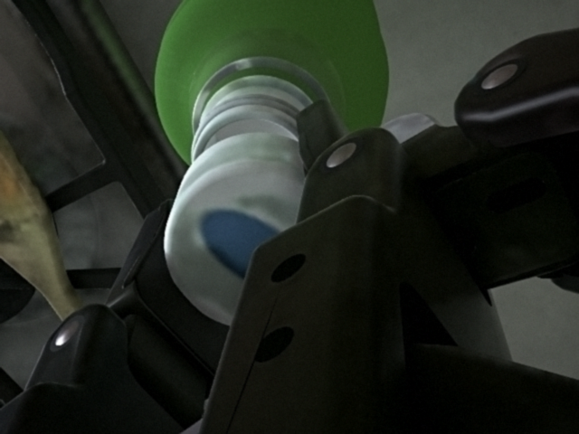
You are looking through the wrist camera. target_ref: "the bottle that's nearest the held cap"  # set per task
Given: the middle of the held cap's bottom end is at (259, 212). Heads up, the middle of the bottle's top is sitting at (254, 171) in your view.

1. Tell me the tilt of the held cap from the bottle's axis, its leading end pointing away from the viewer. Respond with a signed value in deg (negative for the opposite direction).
6
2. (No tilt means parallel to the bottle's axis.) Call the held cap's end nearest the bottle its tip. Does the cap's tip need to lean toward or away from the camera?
It needs to lean toward the camera.
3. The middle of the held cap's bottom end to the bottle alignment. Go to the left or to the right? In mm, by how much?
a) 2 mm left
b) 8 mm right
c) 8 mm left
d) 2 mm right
a
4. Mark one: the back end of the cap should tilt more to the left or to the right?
left
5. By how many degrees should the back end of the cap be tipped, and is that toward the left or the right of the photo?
2°, toward the left.
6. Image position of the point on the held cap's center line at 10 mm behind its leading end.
(258, 235)
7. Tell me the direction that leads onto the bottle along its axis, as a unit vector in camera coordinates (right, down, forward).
[0.03, -0.47, 0.88]
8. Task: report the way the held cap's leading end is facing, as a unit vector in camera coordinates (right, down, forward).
[-0.01, -0.39, 0.92]
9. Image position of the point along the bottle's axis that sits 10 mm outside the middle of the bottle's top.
(250, 192)
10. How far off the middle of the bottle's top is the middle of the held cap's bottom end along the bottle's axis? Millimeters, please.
17 mm
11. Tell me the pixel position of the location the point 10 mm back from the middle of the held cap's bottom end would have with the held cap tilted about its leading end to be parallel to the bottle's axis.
(255, 239)
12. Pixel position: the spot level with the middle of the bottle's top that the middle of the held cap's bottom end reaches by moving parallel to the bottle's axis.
(265, 174)
